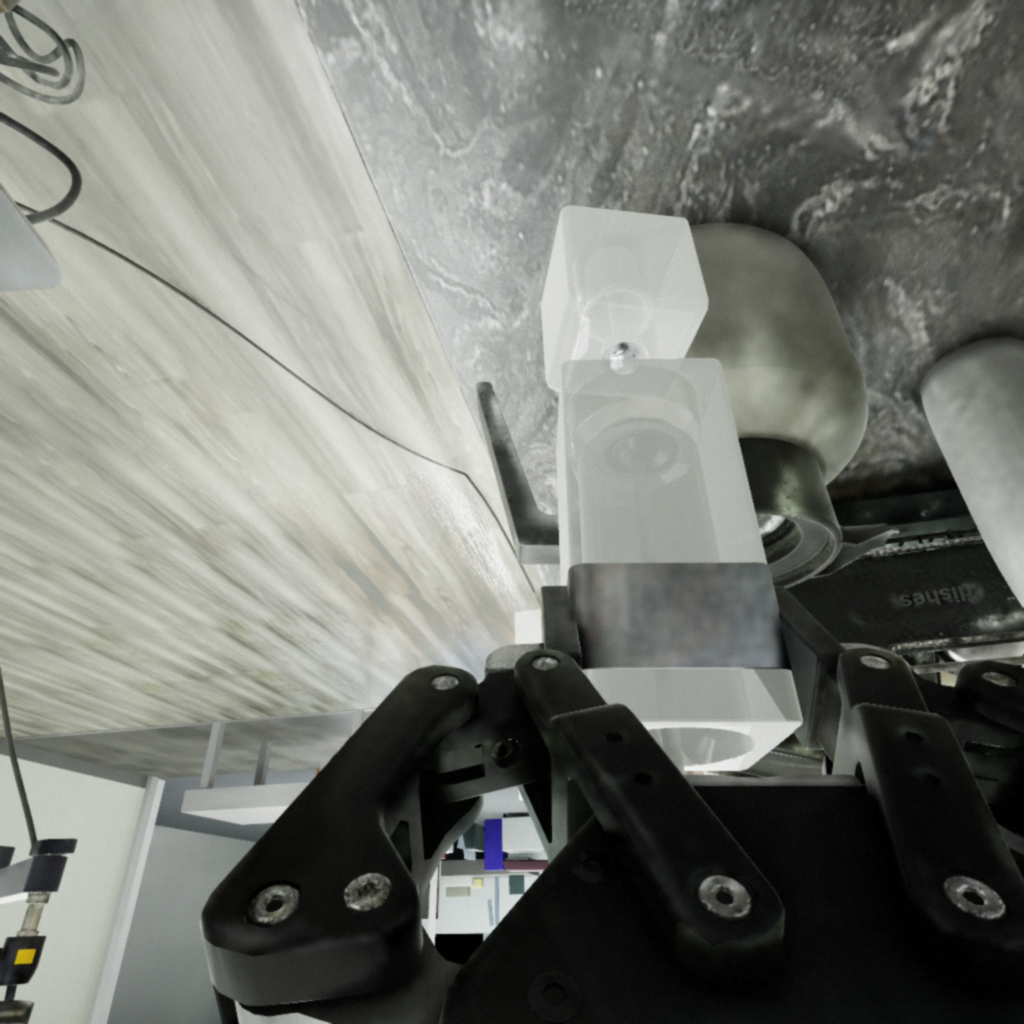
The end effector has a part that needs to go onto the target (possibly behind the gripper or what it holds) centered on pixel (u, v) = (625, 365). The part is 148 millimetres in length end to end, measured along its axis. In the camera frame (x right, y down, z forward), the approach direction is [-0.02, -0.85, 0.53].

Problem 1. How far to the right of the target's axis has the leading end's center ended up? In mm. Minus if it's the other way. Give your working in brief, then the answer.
Leading end at (631, 411), target at (625, 365)
Gap along the axis ≈ 22.3 mm
Pushed straight on, it lands at (623, 361)
Its miss has a component of 0.8 px to the left
Scale that way ≈ 3.0 px/mm
Offset = 0.8 / 3.0 = 0.3 mm
Final answer: -0.3

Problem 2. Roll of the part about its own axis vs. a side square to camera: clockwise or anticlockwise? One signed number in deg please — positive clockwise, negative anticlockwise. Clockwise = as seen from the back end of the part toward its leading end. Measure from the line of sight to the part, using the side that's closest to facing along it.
12

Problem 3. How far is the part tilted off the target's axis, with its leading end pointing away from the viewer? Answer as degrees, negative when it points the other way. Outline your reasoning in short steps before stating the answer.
Leading end at (631, 411)
50 mm back along its center line: (647, 546)
If it were straight, that would be at (651, 548)
The difference has a component of 2.5 px toward the viewer
At about 1.67 px/mm, that's 2.5 / 1.67 = 1.5 mm
Its back end leans asin(1.5 / 50) = 2° that way, so its leading end points away from the viewer
Final answer: 2

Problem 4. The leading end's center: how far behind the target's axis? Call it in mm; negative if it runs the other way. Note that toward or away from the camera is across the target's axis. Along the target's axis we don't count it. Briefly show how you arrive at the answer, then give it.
Leading end at (631, 411), target at (625, 365)
Gap along the axis ≈ 22.3 mm
Pushed straight on, it lands at (623, 361)
Its miss has a component of 4.9 px toward the viewer
Scale that way ≈ 2.06 px/mm
Offset = 4.9 / 2.06 = 2.4 mm
Final answer: -2.4

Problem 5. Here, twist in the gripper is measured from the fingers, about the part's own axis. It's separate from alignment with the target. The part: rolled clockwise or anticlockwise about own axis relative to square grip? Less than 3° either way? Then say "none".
none

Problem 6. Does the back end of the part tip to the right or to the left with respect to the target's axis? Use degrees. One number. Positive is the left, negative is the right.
1
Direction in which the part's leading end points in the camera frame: [0.01, -0.84, 0.55]
